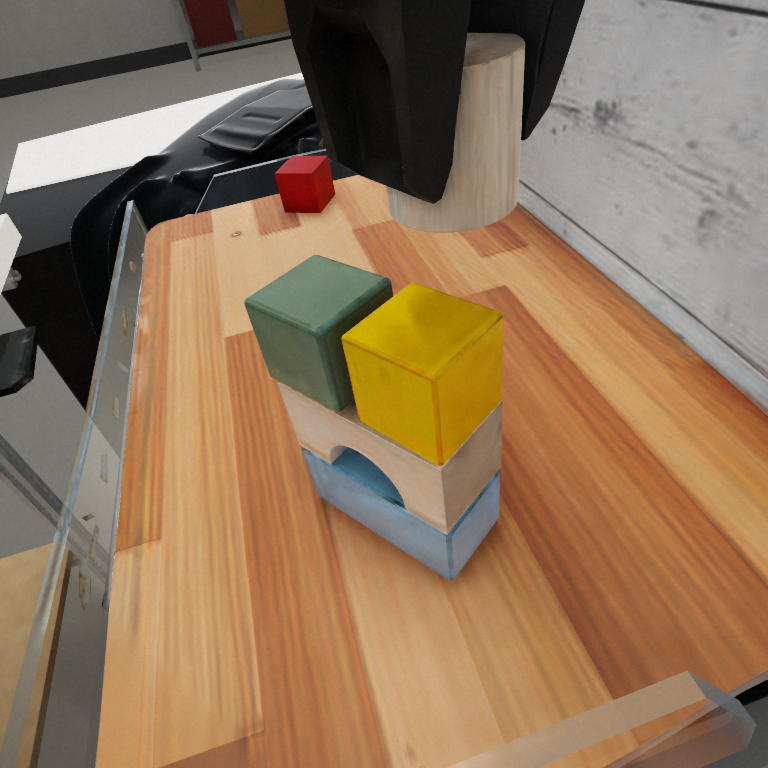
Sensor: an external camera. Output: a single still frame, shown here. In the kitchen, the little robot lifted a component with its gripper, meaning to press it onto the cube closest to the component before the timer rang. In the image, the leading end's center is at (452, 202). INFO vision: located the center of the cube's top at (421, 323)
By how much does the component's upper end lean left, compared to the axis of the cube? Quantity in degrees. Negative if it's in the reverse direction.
0
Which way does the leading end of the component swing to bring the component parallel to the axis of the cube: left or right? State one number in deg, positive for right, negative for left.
0
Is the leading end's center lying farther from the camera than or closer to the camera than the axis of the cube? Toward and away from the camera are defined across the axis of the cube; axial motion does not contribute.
Farther
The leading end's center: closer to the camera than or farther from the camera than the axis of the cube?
Farther
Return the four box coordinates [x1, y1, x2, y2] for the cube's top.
[337, 278, 506, 379]
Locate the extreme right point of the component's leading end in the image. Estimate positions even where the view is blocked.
(517, 196)
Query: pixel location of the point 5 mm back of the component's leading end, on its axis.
(451, 180)
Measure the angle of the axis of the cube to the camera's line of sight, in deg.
53
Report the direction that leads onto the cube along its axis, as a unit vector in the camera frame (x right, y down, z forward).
[0.13, 0.73, 0.67]
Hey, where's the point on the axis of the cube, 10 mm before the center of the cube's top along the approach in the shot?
(418, 287)
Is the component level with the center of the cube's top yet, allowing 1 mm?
No
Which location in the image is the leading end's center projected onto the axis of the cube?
(413, 237)
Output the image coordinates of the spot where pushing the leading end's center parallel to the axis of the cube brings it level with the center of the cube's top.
(456, 287)
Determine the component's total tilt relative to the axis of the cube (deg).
0
